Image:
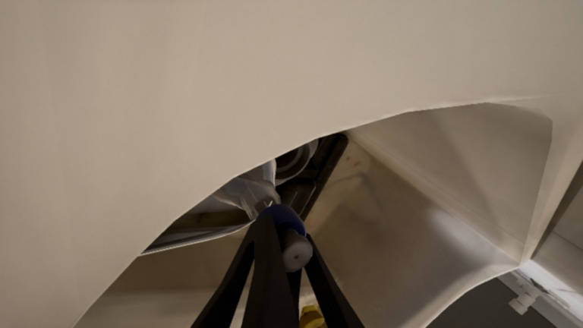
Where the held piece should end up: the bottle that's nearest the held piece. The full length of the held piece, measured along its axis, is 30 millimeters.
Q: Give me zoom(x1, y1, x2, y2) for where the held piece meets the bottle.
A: zoom(210, 170, 340, 300)
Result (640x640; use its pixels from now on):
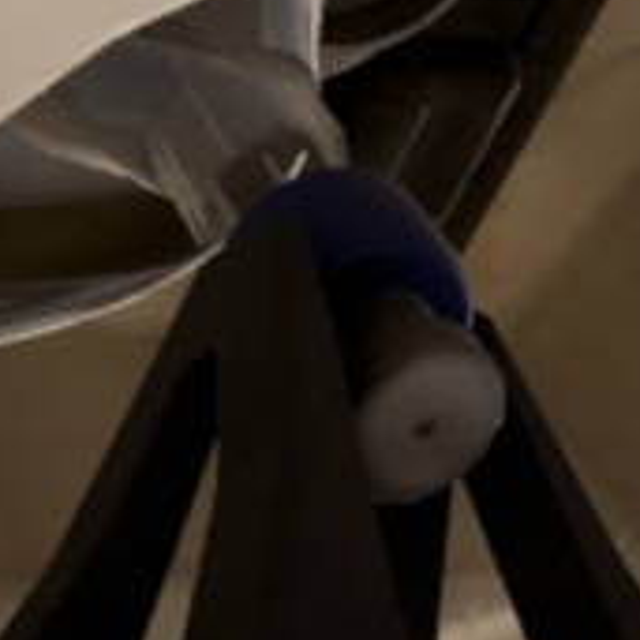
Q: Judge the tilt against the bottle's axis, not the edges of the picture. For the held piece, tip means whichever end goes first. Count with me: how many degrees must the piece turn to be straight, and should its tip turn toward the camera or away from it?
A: 20.2 degrees, toward the camera.
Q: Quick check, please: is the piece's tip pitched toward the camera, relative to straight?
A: No
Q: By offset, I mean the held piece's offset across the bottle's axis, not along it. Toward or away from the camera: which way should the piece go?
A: Toward the camera
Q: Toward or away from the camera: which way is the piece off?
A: Away from the camera
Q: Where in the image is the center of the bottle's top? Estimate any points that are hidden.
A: (272, 189)
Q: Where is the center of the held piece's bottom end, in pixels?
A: (324, 269)
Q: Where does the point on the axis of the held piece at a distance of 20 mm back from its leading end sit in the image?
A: (386, 368)
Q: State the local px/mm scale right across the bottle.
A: 8.7
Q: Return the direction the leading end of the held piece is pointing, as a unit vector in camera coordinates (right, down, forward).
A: [-0.37, -0.31, 0.87]
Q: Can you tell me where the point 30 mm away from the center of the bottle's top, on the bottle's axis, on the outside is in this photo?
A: (402, 388)
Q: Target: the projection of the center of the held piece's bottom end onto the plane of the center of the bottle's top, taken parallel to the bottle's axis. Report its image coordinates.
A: (294, 222)
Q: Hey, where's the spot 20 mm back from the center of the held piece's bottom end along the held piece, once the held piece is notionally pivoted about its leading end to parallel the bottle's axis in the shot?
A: (411, 402)
